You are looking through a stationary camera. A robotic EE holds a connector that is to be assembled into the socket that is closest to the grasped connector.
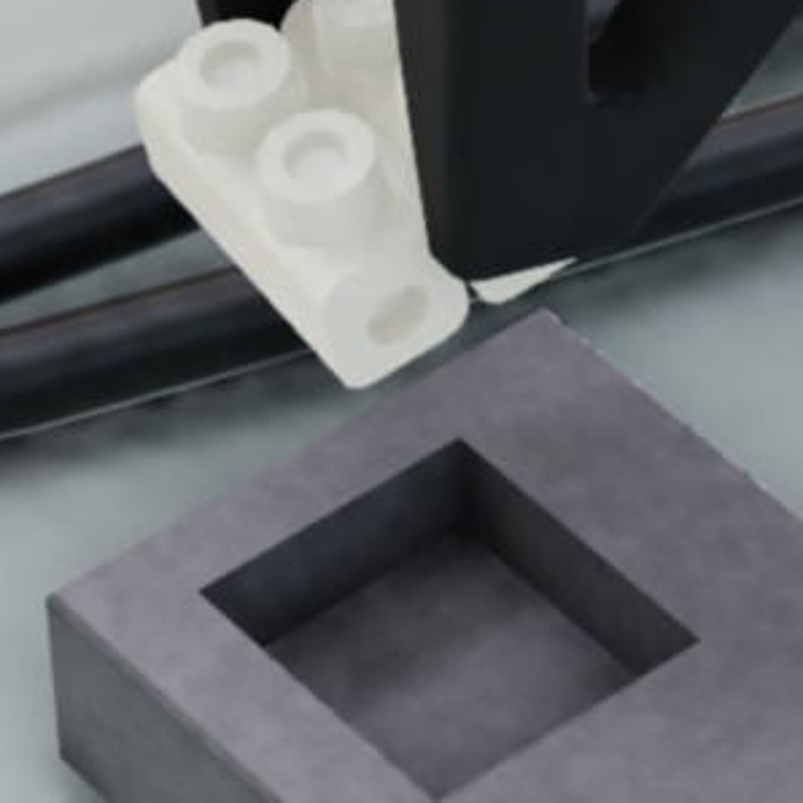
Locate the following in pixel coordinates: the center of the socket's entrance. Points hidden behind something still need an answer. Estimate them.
(447, 615)
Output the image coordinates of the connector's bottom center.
(383, 213)
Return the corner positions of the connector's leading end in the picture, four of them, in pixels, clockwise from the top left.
(161, 189), (416, 36), (609, 238), (348, 398)
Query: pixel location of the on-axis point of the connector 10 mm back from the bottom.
(355, 113)
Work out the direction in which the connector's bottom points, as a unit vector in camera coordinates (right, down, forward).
[0.19, 0.66, 0.72]
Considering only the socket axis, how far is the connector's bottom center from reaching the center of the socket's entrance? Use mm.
18.8 mm
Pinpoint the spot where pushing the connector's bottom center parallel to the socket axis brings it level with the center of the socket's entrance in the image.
(393, 419)
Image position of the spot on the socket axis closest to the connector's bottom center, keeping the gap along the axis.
(438, 409)
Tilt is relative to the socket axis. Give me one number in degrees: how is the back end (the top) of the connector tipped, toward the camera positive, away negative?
+6°
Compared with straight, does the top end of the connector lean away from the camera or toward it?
toward
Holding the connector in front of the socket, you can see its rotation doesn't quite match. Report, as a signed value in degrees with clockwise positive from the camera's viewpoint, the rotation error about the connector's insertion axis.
+7 degrees
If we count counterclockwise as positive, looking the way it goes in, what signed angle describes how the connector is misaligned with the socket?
-7°
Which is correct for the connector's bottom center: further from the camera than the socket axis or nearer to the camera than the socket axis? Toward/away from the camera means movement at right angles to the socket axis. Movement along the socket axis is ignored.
Further
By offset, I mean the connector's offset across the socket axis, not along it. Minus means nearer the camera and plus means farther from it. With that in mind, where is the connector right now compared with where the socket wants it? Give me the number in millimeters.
+18.7 mm
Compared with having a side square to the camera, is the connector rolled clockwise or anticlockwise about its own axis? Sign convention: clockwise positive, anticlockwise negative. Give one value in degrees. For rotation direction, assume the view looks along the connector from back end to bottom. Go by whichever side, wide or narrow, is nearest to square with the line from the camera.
-21
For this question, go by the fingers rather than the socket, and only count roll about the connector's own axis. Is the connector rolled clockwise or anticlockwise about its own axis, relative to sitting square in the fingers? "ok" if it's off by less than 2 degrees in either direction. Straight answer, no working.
Clockwise
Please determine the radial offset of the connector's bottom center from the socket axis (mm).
18.9
